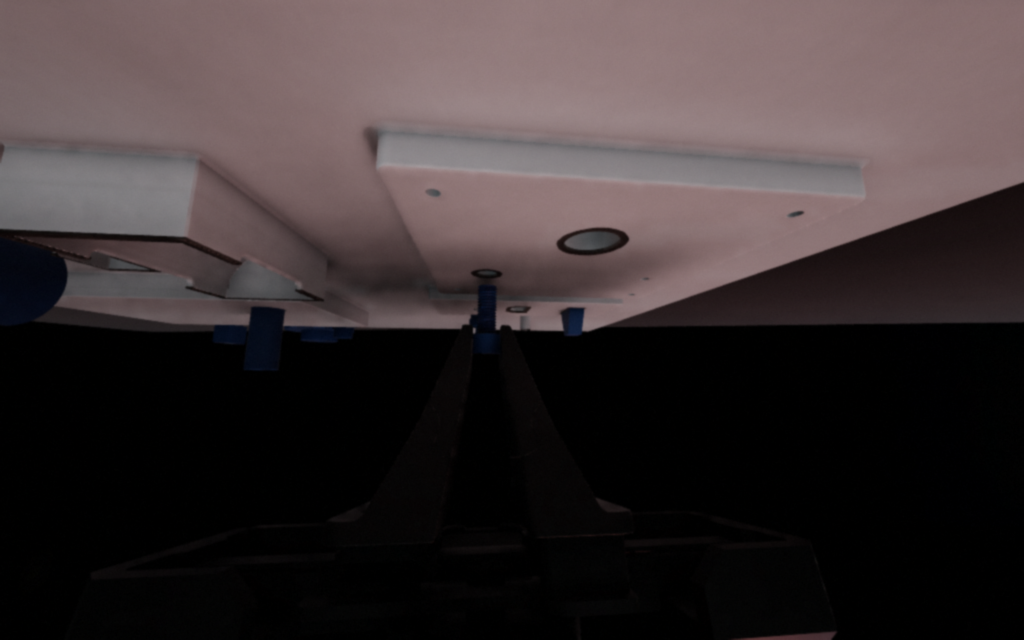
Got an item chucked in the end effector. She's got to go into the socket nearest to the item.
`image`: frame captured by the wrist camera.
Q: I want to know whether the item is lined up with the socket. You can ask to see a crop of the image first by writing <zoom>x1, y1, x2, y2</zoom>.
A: <zoom>420, 250, 520, 350</zoom>
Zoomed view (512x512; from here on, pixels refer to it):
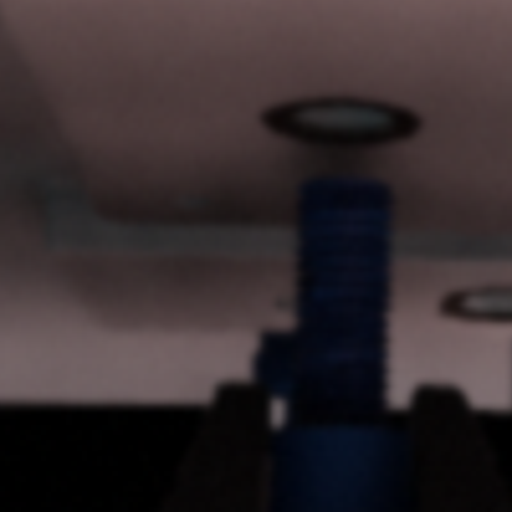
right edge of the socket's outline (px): (396, 124)
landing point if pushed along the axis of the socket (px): (347, 133)
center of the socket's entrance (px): (342, 122)
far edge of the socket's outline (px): (342, 138)
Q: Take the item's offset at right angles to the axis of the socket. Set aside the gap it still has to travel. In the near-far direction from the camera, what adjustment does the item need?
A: Move it nearer the camera.
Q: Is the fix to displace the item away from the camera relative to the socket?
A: No
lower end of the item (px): (346, 188)
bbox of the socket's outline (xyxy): [288, 106, 395, 137]
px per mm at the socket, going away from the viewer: 3.6
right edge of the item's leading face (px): (395, 189)
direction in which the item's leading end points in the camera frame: [0.01, -0.99, 0.12]
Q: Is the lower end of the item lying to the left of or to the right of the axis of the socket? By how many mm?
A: right, 0.4 mm
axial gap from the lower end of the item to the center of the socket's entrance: 4.7 mm
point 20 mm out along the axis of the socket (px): (337, 365)
